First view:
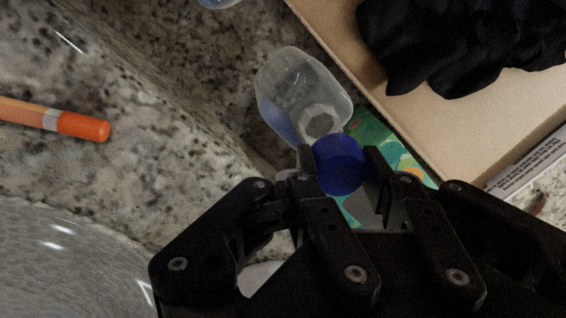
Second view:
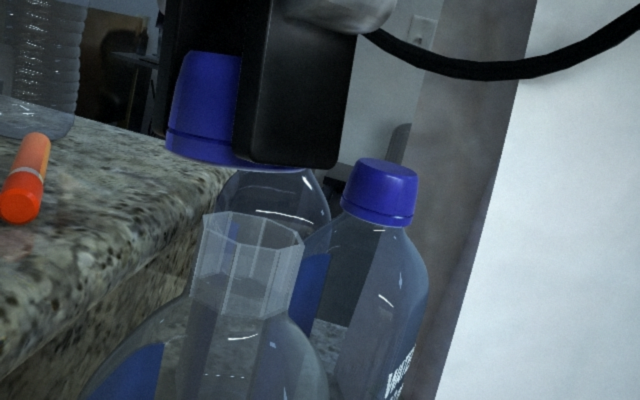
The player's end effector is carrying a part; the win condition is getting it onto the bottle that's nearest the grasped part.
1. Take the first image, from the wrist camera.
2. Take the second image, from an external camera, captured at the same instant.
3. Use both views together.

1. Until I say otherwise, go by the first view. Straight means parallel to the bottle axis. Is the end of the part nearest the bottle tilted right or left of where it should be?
right

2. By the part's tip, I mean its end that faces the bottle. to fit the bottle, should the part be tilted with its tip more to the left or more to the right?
left

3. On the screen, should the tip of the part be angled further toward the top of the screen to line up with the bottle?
No

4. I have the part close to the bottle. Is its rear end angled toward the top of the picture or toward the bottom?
Bottom

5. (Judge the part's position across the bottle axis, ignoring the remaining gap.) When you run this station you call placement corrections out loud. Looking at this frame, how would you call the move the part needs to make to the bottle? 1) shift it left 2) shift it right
1

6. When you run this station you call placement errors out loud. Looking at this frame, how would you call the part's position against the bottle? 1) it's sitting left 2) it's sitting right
2

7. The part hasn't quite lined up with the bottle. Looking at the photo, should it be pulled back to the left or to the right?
It should be pulled back to the left.

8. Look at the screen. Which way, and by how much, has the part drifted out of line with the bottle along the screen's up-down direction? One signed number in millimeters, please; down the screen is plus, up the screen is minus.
+10.4 mm

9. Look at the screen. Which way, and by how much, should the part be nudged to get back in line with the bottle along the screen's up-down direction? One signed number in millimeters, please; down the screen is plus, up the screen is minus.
-10.4 mm

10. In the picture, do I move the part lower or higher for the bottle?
Move it higher in the picture.
